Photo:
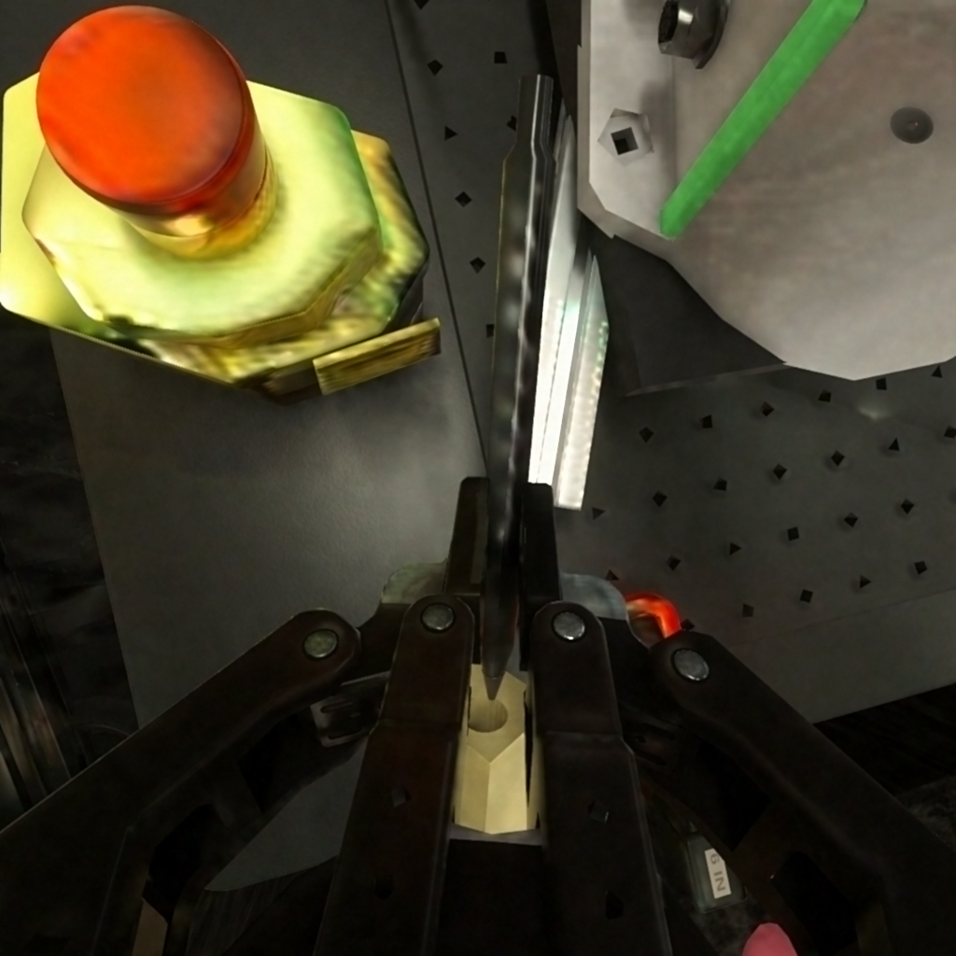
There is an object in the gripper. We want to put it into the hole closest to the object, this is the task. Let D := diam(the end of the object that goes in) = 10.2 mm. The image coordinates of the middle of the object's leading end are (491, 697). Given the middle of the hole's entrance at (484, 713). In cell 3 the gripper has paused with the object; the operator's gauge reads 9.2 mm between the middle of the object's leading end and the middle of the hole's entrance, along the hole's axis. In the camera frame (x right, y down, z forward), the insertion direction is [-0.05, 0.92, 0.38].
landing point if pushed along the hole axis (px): (489, 722)
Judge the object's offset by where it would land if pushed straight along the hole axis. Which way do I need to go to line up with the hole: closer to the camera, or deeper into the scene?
Deeper into the scene.
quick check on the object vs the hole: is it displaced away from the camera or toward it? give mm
toward the camera, 3.1 mm
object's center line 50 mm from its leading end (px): (503, 539)
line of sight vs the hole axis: 45°
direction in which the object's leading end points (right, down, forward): [-0.05, 0.92, 0.39]
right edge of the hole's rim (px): (507, 715)
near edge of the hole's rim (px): (482, 732)
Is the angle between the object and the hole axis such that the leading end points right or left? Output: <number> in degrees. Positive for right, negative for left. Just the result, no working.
0
